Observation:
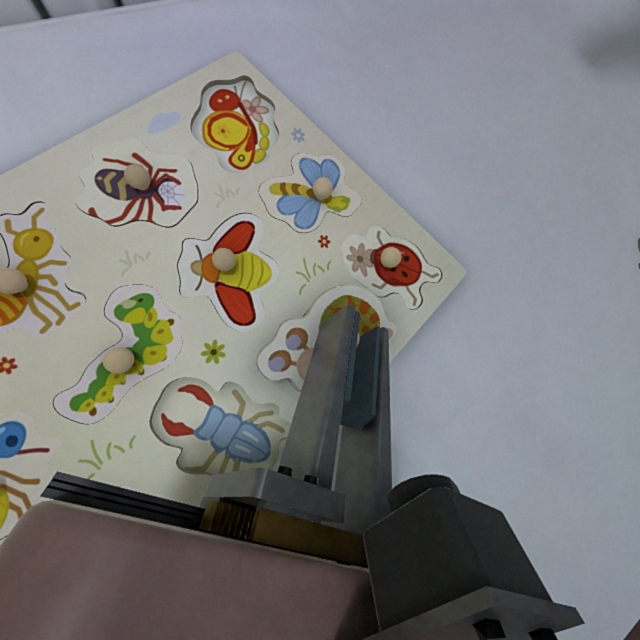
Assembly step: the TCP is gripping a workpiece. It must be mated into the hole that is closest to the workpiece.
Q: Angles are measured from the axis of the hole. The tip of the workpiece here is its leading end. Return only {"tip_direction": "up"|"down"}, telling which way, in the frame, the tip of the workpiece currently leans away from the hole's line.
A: {"tip_direction": "up"}

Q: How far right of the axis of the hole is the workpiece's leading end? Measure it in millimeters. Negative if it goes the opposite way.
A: 0

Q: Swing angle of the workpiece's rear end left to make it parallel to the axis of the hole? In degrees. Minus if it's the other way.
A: +11

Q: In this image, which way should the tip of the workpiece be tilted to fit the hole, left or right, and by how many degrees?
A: Right, 11 degrees

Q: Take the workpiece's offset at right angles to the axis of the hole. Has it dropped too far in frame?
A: No

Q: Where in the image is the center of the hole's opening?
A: (323, 349)

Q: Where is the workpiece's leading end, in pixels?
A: (329, 343)

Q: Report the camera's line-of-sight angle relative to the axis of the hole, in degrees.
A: 12

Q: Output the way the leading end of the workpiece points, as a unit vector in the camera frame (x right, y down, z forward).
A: [-0.34, -0.15, 0.93]

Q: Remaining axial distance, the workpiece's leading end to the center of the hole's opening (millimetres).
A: Can't tell exactly when looking along the axis: about 12 to 30 mm. A side view would help.

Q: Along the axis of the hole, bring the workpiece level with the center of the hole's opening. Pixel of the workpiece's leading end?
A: (323, 347)
